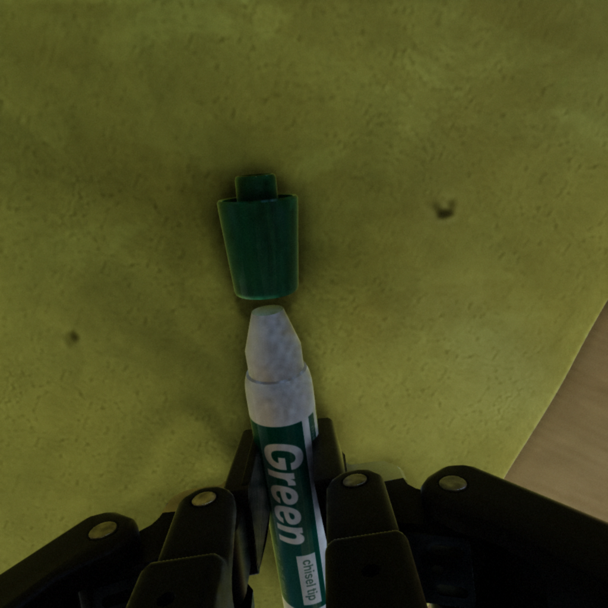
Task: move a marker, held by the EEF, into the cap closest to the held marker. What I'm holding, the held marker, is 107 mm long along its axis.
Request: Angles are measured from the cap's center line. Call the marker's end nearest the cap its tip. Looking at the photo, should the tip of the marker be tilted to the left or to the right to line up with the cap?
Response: To the right.

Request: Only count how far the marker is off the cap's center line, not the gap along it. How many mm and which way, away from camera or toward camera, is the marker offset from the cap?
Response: 3.0 mm toward the camera.

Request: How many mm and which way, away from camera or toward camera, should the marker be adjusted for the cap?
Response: 3.0 mm away from the camera.
